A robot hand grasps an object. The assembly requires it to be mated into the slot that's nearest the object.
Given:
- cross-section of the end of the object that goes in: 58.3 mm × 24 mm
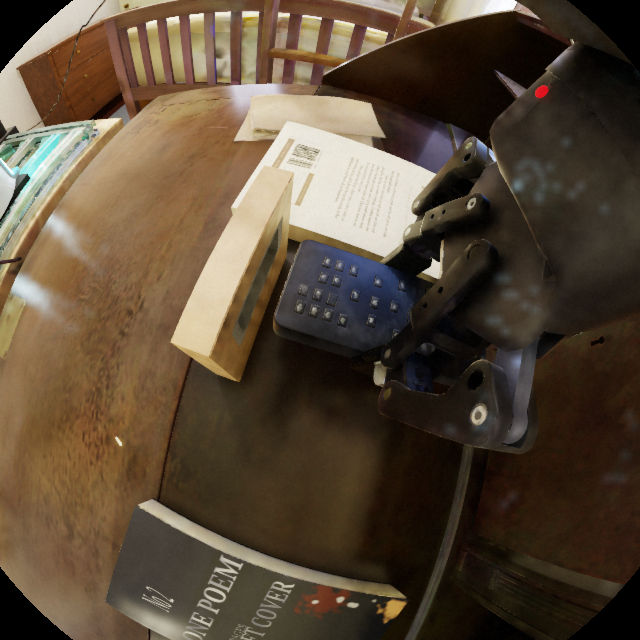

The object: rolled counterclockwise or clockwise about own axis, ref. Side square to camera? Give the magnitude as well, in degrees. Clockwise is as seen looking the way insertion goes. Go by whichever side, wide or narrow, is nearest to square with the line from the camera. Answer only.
clockwise, 26.2 deg
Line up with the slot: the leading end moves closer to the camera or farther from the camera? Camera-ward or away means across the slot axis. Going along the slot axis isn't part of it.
closer
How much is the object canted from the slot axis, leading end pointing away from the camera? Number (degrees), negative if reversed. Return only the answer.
-1.3
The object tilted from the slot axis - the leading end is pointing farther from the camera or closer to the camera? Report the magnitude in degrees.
closer, 1.3 deg
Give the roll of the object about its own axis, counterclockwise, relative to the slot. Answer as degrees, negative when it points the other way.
-0.7
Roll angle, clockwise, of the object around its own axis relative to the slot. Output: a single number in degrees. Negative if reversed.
0.7
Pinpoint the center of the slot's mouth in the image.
(260, 280)
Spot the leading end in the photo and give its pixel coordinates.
(286, 284)
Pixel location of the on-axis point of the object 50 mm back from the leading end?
(366, 310)
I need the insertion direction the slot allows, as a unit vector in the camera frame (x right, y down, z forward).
[-0.95, -0.30, -0.04]
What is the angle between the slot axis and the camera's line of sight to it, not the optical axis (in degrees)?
78.4 deg
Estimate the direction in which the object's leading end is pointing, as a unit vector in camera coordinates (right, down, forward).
[-0.95, -0.30, -0.07]
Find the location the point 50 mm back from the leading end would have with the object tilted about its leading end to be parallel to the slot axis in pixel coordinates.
(366, 310)
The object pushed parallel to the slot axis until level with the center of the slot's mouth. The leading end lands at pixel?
(264, 278)
